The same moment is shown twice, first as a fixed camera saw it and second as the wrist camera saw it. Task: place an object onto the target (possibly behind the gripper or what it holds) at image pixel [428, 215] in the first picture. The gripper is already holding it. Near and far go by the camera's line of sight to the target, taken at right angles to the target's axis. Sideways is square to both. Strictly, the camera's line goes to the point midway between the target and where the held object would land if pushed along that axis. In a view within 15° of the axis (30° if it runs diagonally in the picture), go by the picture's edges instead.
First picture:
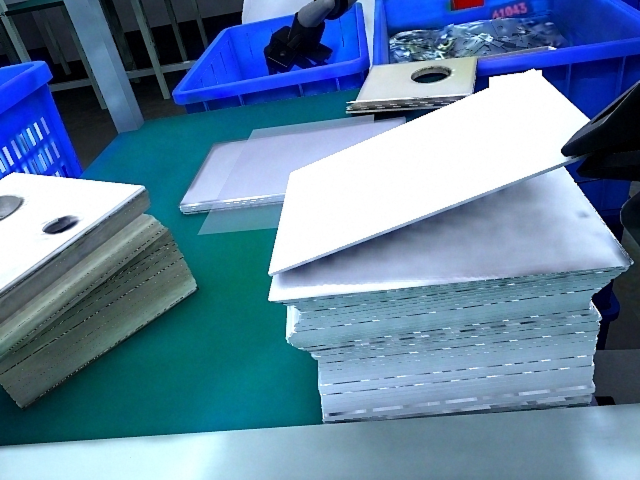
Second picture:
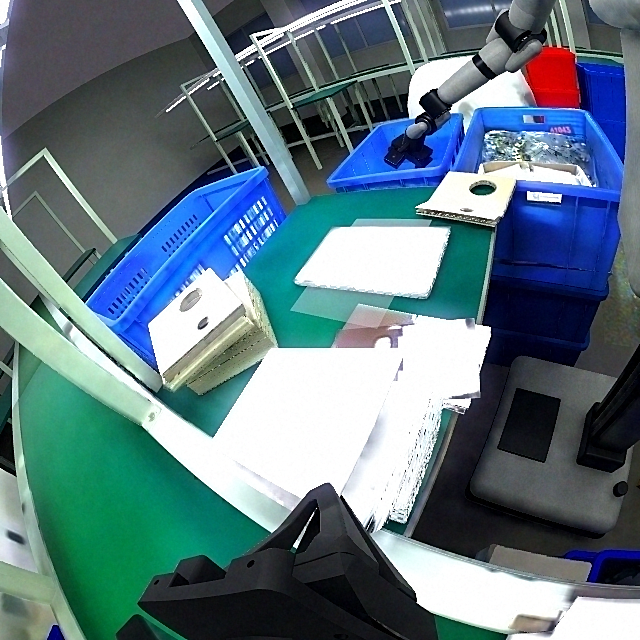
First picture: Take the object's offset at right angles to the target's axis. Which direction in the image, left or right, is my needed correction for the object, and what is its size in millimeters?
Right, 4.4 mm

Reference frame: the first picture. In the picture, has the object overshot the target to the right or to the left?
It has overshot to the left.

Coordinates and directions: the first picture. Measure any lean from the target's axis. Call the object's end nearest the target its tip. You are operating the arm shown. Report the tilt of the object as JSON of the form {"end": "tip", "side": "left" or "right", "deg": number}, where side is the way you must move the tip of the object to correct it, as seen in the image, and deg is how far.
{"end": "tip", "side": "left", "deg": 16}

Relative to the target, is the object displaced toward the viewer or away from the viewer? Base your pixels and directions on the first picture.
Away from the viewer

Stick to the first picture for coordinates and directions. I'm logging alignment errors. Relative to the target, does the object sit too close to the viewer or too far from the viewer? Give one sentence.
It sits too far from the viewer.
